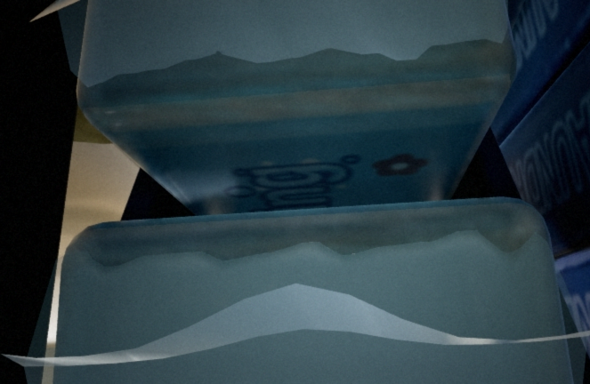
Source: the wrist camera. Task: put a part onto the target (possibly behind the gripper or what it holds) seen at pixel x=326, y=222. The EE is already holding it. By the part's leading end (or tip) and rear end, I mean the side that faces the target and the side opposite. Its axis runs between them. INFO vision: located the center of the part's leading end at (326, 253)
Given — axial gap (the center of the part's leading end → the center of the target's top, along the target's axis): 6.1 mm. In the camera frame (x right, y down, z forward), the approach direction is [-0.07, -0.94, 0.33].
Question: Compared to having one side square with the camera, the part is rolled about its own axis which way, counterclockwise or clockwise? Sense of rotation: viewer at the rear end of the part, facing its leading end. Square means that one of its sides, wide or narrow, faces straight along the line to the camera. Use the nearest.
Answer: counterclockwise
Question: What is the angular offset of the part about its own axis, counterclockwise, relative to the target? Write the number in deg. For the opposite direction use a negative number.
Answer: -1
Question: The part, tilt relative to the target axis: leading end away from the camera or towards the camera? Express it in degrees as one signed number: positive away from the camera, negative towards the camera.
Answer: -6
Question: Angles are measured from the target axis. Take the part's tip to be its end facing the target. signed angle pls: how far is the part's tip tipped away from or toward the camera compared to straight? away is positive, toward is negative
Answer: -6°
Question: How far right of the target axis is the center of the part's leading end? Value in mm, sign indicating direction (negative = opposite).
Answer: -0.4
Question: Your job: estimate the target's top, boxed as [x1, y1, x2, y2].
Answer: [75, 86, 517, 272]
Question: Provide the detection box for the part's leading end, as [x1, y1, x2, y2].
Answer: [64, 187, 540, 275]
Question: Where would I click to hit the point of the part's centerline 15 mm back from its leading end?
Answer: (330, 332)
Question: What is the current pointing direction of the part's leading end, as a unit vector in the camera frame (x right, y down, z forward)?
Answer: [-0.06, -0.97, 0.23]
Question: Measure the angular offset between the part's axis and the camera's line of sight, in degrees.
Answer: 84
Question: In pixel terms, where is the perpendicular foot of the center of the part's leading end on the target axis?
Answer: (328, 252)
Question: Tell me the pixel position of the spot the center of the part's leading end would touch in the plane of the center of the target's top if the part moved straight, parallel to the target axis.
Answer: (324, 223)
